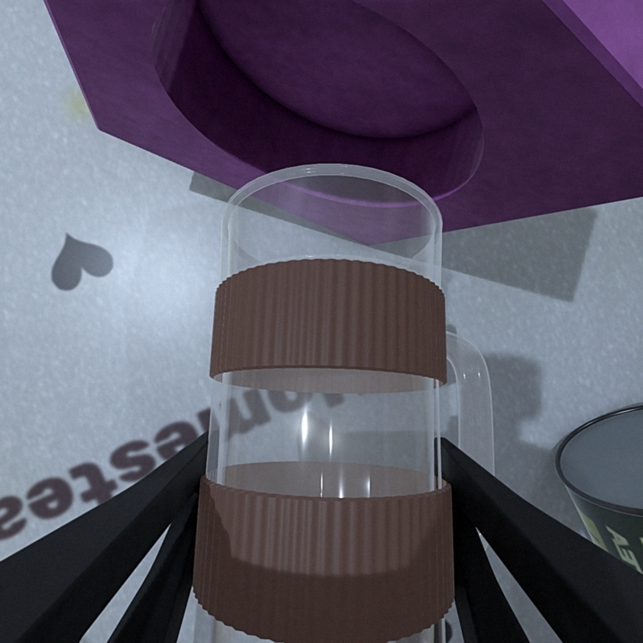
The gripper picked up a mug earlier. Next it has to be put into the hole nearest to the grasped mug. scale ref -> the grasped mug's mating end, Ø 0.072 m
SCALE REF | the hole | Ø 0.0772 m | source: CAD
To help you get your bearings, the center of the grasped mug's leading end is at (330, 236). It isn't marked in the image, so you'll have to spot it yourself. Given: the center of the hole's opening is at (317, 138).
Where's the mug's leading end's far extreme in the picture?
(320, 277)
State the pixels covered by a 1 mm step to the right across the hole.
4.1
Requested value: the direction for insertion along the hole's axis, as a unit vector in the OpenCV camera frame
[0.28, -0.96, 0.02]
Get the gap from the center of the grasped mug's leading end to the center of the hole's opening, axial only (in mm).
13.9 mm
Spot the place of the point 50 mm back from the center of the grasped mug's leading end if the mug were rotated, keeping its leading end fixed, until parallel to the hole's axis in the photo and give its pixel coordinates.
(289, 377)
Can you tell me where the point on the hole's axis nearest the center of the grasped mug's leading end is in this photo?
(302, 191)
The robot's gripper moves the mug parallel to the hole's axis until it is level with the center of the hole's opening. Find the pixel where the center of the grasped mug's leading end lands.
(342, 197)
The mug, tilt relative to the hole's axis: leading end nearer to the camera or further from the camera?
further
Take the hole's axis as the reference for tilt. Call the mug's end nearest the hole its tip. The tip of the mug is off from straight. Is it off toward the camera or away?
away
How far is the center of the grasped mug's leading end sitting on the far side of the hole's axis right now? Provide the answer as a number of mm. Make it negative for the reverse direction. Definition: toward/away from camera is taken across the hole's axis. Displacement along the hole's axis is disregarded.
32.2
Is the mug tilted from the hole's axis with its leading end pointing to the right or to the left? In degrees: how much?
left, 13°
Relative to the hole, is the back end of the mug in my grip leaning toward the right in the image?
Yes
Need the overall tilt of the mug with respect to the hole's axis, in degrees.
21°
